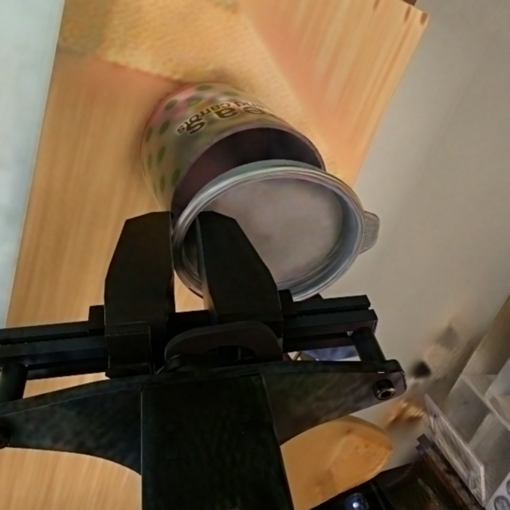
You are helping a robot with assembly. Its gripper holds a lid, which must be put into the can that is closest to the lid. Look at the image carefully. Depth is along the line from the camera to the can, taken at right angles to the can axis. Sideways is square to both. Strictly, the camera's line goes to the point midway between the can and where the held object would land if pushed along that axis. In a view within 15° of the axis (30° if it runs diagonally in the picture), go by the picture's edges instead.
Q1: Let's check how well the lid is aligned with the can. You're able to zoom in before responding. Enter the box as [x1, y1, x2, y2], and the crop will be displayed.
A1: [90, 110, 400, 420]
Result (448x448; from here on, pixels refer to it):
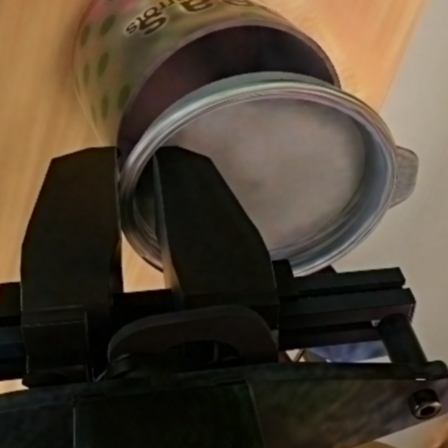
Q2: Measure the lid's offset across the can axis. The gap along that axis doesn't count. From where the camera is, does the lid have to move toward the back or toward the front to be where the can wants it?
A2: back
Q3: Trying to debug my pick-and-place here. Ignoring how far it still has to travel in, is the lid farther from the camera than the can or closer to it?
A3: Closer
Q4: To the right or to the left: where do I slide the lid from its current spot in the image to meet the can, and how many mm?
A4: To the right, 2 mm
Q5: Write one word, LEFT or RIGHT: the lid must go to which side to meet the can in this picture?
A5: RIGHT
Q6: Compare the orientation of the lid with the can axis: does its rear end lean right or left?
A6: Left
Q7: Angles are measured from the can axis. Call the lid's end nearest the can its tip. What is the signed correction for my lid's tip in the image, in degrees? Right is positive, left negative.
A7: -17°
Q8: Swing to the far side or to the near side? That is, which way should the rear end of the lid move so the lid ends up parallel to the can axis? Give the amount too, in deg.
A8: 4° to the near side
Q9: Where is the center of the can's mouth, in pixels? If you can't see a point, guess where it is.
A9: [235, 137]
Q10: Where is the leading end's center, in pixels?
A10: [254, 172]
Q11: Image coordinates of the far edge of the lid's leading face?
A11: [308, 236]
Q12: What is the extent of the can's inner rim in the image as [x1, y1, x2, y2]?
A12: [123, 27, 337, 234]
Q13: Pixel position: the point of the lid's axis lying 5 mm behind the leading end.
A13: [257, 187]
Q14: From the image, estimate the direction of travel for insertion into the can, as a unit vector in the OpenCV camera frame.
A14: [-0.37, -0.52, 0.77]
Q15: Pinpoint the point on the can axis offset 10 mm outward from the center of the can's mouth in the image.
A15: [250, 155]
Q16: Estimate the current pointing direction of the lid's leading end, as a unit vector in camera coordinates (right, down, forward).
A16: [-0.16, -0.72, 0.68]
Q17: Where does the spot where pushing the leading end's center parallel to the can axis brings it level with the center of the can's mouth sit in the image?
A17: [222, 133]
